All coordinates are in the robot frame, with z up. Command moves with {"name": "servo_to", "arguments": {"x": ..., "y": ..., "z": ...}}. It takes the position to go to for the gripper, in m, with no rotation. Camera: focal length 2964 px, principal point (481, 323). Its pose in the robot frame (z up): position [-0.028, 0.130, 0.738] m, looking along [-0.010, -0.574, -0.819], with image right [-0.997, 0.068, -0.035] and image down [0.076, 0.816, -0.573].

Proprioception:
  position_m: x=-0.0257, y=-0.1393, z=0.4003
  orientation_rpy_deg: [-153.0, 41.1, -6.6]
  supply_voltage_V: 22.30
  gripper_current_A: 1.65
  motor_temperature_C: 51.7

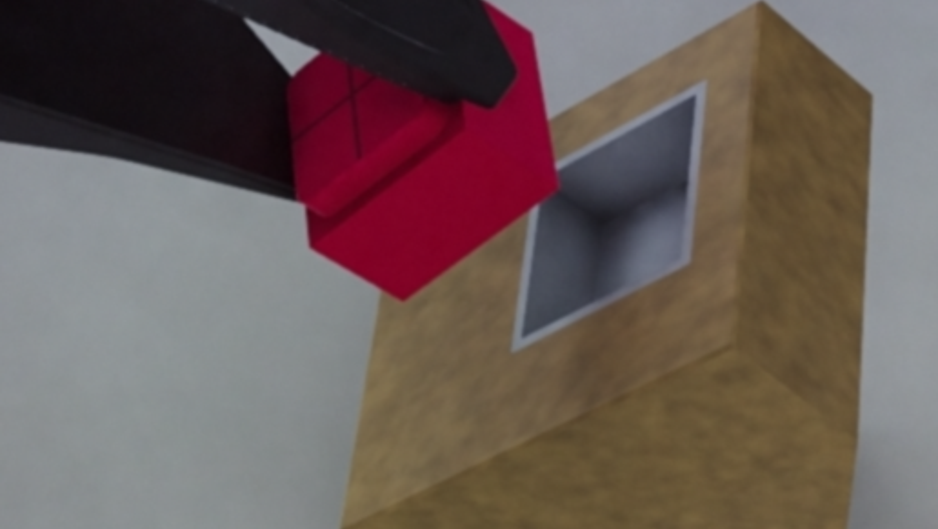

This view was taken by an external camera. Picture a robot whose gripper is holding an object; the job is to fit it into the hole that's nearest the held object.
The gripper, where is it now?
x=-0.0257, y=-0.1393, z=0.4003

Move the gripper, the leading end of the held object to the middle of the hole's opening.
{"name": "servo_to", "arguments": {"x": -0.0467, "y": -0.1412, "z": 0.3831}}
